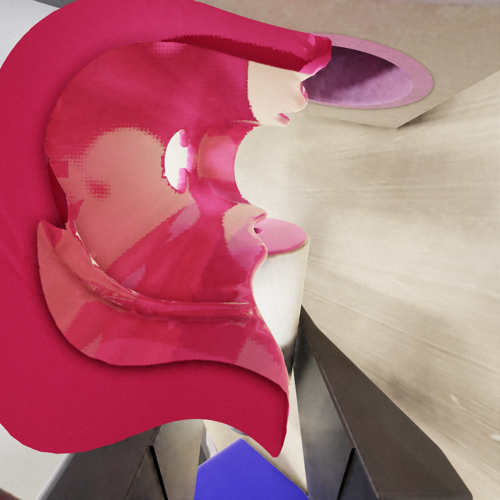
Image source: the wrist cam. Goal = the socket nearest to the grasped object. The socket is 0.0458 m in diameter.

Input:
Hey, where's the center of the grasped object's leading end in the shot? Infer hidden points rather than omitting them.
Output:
(253, 230)
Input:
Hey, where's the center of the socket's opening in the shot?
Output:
(326, 82)
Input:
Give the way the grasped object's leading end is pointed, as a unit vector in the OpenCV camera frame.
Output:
[0.01, -0.91, -0.41]
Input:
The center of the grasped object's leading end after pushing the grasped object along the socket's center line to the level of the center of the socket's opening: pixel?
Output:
(290, 66)
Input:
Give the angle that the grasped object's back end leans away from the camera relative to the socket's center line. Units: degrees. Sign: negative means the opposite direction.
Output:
-1
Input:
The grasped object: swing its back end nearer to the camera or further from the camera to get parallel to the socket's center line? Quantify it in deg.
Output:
1 degree further
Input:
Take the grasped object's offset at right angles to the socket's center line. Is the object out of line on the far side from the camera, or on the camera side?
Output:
On the camera side, 7.1 mm.
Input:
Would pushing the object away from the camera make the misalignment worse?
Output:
No
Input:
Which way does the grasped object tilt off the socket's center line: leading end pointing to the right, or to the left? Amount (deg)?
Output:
11 degrees left
